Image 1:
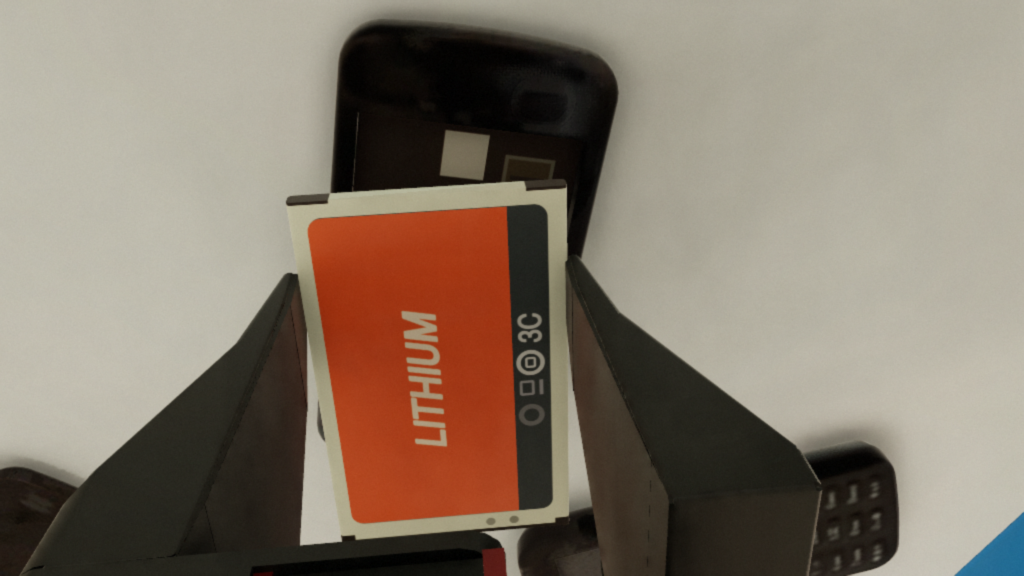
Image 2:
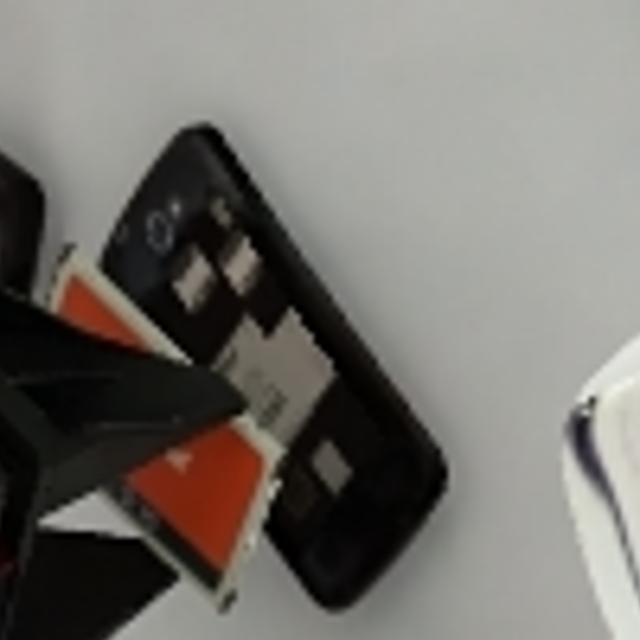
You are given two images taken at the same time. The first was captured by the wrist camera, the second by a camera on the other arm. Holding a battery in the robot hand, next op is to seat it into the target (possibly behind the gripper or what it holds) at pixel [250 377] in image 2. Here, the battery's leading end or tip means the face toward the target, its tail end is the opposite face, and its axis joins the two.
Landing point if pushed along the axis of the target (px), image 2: (260, 377)

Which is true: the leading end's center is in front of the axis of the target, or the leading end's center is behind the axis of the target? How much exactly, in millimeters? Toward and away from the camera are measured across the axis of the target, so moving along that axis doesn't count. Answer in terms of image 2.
In front, 4.3 mm

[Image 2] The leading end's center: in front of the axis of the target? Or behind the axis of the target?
In front

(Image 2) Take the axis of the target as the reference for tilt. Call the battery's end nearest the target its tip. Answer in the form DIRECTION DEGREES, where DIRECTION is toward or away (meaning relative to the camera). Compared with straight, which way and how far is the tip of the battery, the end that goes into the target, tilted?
away 2
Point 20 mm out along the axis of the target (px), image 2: (201, 398)
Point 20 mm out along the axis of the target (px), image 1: (454, 321)
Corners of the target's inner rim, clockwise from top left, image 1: (356, 110), (589, 140), (529, 415), (335, 401)
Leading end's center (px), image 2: (147, 427)
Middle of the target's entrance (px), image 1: (453, 280)
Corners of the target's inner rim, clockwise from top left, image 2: (212, 186), (386, 438), (295, 564), (128, 322)
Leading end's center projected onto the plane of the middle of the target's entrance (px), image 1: (441, 270)

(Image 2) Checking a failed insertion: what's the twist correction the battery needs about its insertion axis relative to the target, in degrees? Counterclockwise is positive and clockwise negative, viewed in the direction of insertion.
-11°

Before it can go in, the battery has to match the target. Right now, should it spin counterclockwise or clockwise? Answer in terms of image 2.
clockwise
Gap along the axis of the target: 45.4 mm

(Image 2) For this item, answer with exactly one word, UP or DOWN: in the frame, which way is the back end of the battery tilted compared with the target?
DOWN

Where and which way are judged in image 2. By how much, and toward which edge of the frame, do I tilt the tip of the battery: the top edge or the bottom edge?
4° toward the bottom edge
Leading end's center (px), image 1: (443, 372)

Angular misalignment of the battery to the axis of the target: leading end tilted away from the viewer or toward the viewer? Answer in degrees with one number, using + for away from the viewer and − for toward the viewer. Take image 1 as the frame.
5

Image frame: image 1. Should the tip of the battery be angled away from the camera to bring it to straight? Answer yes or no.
no

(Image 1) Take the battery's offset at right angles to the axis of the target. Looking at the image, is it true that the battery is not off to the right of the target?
Yes

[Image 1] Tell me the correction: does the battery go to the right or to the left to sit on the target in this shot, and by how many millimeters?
To the right, 3.0 millimeters
